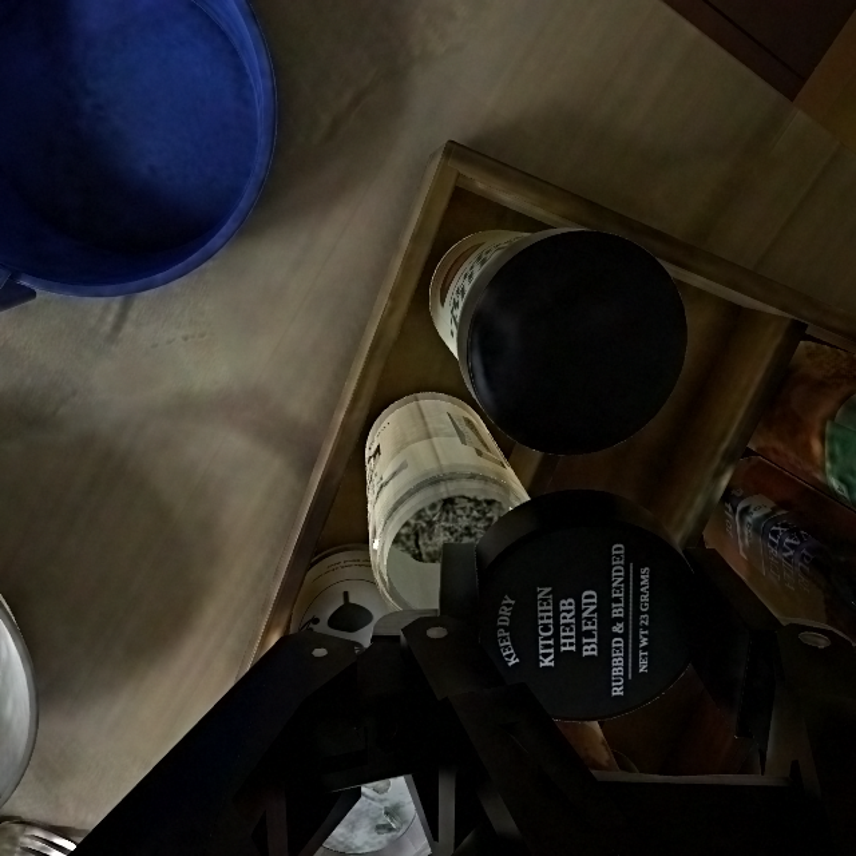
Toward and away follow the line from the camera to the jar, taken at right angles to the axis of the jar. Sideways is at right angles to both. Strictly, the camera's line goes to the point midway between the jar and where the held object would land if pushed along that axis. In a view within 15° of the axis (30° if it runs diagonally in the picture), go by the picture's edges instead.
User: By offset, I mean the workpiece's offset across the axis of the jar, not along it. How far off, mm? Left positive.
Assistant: -21.7 mm

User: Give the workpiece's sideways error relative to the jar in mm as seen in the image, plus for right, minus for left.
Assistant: +21.7 mm

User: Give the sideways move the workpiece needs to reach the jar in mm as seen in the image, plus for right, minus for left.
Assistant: -21.7 mm

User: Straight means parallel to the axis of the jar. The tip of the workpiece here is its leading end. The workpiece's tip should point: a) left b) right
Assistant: a

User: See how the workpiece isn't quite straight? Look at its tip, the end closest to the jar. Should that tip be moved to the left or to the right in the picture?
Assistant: Left

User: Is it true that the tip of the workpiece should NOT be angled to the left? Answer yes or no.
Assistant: no
